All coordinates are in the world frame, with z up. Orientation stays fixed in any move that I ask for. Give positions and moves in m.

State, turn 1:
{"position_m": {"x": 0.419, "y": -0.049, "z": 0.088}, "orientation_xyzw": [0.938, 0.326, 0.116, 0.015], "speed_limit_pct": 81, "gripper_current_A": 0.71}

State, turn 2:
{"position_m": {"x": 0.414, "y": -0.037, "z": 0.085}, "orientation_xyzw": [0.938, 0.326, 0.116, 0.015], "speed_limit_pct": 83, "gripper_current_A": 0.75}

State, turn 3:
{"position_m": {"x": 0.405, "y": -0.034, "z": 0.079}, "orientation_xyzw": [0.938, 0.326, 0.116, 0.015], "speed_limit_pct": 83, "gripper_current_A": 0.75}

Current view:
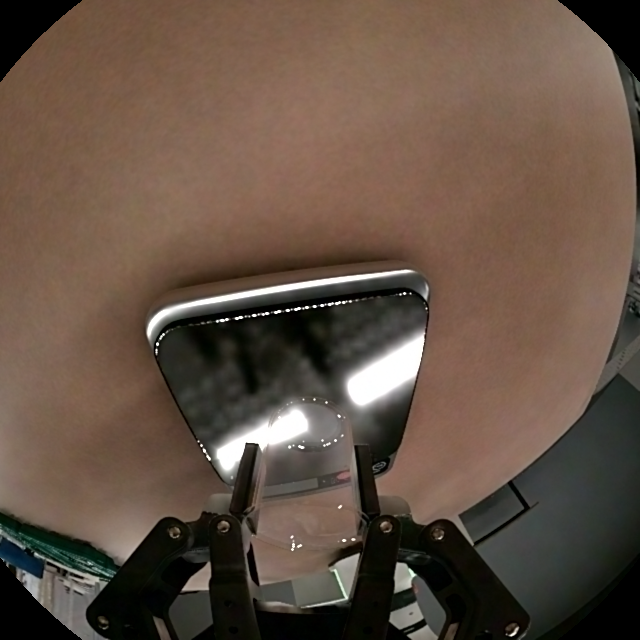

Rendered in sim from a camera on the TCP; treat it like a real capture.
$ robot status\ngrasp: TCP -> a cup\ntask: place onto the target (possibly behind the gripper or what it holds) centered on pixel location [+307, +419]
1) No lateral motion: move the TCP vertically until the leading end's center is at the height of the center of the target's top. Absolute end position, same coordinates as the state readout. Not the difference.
{"x": 0.405, "y": -0.034, "z": 0.070}
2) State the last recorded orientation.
[0.938, 0.326, 0.116, 0.015]
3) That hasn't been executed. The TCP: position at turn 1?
{"x": 0.419, "y": -0.049, "z": 0.088}
